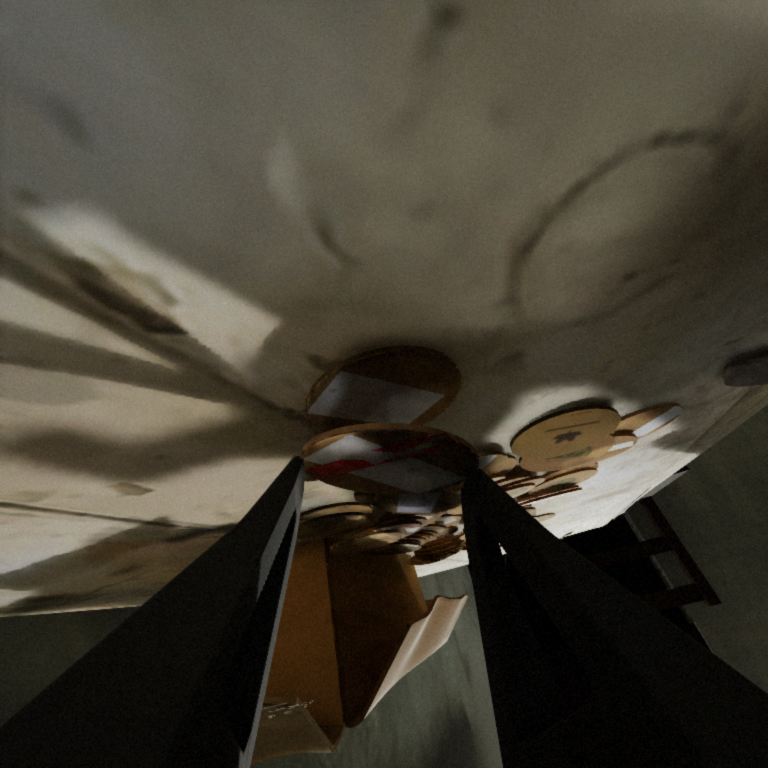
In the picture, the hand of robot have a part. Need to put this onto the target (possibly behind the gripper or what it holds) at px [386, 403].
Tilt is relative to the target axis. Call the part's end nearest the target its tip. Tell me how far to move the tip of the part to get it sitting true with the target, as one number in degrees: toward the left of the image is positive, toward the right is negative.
13°
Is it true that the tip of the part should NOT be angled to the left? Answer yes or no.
no
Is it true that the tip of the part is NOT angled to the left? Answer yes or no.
yes
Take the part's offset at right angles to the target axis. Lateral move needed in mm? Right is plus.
4 mm
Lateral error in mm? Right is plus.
-4 mm
